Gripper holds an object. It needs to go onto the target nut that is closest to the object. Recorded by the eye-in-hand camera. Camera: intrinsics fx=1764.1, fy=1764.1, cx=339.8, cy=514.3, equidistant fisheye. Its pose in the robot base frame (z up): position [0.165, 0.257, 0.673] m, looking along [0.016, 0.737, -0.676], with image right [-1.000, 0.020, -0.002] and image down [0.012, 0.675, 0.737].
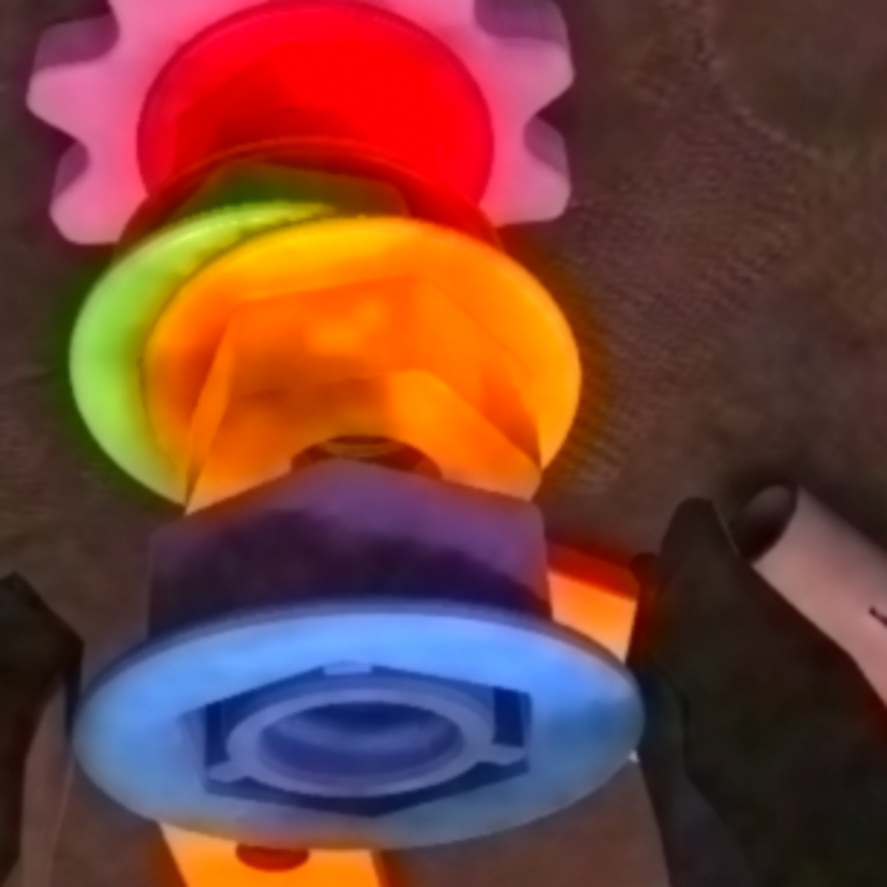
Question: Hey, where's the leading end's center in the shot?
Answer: (352, 571)
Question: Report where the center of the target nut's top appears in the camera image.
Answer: (360, 498)
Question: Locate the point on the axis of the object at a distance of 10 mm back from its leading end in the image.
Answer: (357, 714)
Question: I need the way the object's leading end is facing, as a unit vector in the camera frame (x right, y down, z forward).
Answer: [-0.03, -0.85, 0.52]
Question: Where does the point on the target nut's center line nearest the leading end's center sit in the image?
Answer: (362, 663)
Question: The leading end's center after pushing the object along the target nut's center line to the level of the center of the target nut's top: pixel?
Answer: (351, 404)
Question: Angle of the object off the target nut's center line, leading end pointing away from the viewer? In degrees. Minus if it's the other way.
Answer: -11
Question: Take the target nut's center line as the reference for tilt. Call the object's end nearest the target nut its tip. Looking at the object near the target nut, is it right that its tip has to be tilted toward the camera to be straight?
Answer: No
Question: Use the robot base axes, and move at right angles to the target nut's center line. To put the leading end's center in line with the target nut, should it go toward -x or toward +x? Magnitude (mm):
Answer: -x, 0.5 mm
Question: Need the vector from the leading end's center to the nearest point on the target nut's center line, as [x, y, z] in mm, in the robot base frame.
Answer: [-0.5, 9.6, 0.0]
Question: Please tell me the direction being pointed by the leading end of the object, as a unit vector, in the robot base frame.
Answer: [0.03, -0.20, -0.98]
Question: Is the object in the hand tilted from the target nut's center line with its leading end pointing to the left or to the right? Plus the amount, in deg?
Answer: left, 2 degrees
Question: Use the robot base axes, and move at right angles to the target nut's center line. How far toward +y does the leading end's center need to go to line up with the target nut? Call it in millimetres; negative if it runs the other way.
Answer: 9.6
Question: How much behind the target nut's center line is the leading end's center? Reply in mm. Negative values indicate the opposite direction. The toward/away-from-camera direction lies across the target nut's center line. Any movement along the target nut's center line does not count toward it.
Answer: -9.6
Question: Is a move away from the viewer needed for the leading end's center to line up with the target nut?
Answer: yes
